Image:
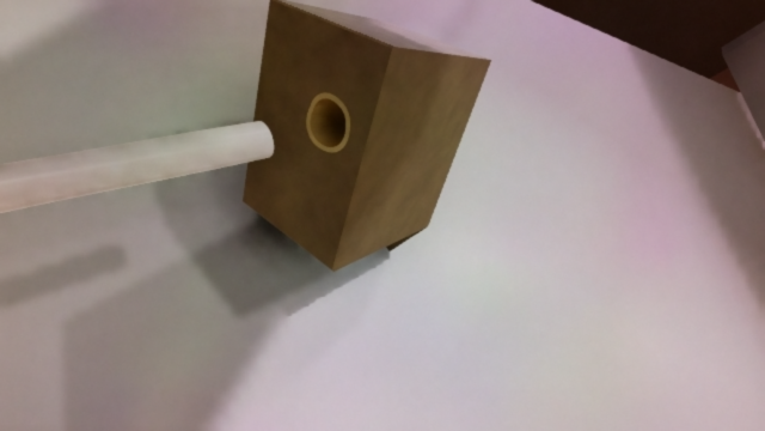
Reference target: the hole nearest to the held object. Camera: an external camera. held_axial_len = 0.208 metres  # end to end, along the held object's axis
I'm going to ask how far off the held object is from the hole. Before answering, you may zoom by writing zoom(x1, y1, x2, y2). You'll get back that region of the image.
zoom(150, 30, 380, 260)
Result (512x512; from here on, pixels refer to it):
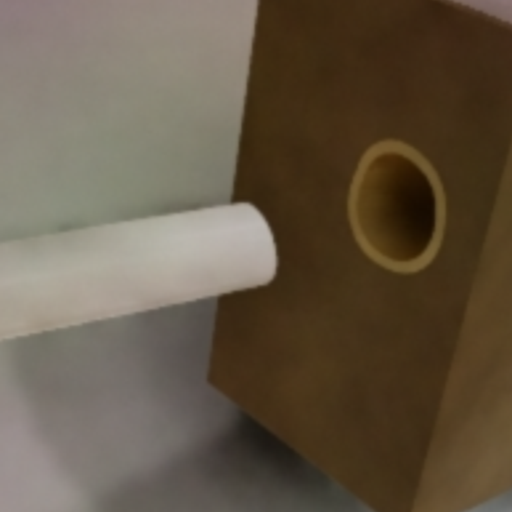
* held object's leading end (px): (253, 243)
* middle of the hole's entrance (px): (395, 208)
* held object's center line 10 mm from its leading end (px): (154, 262)
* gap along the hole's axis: 16.7 mm
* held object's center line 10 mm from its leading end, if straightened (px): (159, 254)
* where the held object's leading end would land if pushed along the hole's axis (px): (378, 230)

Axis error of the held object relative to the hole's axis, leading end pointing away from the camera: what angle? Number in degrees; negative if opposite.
-7

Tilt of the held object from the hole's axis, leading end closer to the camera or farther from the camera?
closer

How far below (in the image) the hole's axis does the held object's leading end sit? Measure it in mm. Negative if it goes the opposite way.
+2.0

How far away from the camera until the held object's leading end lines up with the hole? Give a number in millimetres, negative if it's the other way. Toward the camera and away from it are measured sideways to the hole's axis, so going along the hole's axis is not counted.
-2.9

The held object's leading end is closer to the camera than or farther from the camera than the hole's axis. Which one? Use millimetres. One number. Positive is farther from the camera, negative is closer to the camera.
+2.9

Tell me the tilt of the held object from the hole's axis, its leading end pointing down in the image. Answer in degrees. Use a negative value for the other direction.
-4

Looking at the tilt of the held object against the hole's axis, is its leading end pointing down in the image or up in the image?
up
